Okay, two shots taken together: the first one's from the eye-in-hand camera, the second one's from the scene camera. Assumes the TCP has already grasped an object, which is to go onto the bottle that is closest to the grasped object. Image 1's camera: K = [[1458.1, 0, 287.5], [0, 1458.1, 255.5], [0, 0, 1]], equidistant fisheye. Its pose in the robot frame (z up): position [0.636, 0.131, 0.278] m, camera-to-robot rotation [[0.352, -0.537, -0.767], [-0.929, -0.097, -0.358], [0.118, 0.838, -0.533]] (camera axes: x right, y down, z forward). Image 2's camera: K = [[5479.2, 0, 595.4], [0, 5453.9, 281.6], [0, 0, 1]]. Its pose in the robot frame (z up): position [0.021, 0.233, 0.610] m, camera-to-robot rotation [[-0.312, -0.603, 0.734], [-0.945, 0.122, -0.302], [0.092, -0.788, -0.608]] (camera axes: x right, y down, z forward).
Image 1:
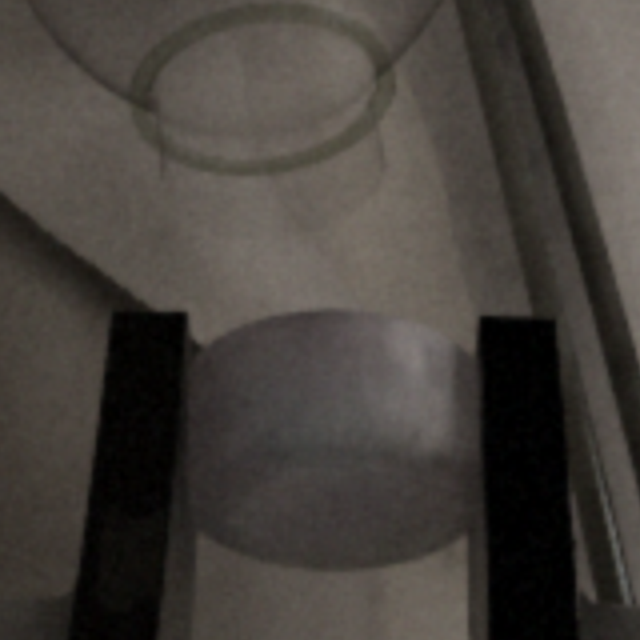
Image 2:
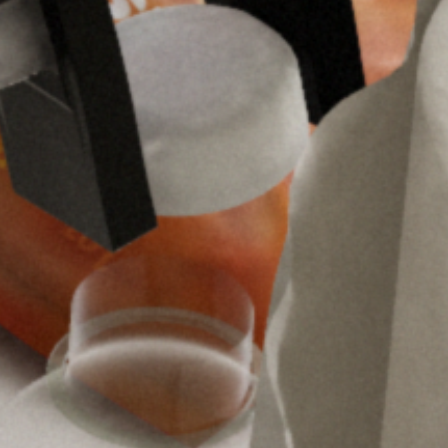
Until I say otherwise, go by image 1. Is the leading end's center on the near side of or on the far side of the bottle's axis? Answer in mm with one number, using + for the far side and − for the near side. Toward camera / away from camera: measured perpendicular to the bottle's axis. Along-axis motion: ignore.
0.7
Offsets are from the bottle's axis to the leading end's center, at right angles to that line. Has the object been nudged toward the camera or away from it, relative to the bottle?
Away from it
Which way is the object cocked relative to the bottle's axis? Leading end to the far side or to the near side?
far side
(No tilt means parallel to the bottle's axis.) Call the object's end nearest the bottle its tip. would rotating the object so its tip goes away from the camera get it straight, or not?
no
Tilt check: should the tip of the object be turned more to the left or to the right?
left
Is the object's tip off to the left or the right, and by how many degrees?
The right, 8°
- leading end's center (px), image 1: [334, 396]
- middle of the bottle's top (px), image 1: [274, 178]
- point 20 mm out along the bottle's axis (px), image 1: [299, 353]
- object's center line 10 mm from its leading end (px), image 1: [333, 492]
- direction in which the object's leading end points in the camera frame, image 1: [0.03, -0.80, 0.61]
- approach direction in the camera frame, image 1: [-0.12, -0.84, 0.53]
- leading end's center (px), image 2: [192, 145]
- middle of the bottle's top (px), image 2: [162, 310]
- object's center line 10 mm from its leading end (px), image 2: [181, 79]
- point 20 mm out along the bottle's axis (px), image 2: [170, 180]
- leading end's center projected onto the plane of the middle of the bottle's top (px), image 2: [182, 304]
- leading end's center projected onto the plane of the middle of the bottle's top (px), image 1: [301, 178]
